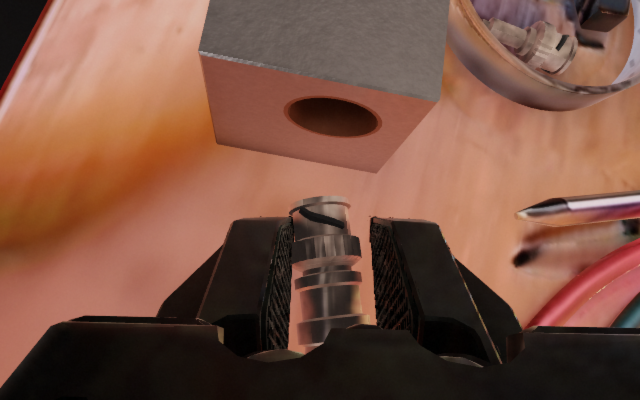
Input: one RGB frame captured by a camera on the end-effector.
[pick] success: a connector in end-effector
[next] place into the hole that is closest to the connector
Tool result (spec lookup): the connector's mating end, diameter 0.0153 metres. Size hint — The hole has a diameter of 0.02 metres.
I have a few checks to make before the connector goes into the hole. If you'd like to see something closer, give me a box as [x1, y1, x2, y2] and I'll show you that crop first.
[180, 50, 530, 400]
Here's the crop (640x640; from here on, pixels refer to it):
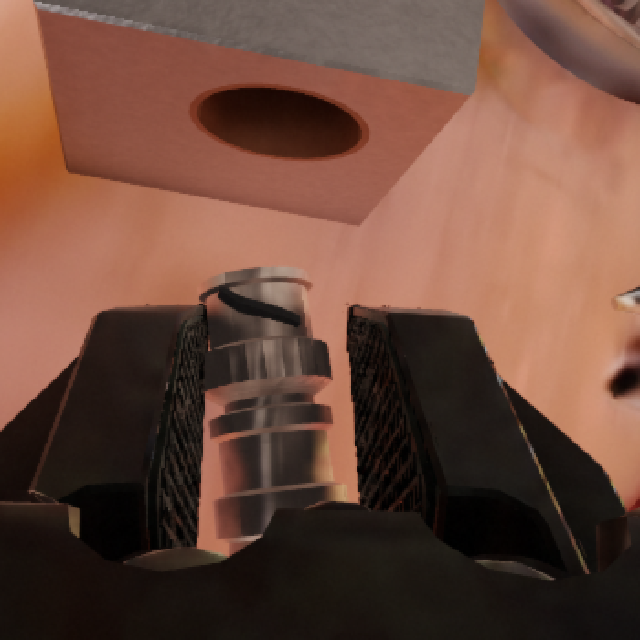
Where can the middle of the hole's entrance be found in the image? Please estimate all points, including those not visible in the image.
x=279, y=125
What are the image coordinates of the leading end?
x=254, y=282
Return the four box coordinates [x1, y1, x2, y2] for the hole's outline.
[196, 87, 361, 158]
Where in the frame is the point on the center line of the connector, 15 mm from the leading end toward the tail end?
x=270, y=413
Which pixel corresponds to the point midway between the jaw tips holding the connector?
x=265, y=324
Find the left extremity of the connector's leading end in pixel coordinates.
x=198, y=288
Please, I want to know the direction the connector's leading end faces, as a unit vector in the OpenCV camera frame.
[-0.11, -0.96, 0.26]
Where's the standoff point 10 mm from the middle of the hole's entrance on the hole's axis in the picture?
x=267, y=203
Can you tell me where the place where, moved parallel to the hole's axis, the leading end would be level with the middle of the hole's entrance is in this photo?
x=279, y=123
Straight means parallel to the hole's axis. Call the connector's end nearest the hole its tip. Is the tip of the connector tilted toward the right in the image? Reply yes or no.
no
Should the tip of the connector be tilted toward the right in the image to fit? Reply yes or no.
yes
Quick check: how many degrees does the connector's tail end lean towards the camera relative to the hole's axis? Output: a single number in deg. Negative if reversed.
1
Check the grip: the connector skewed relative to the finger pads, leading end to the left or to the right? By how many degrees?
8 degrees left
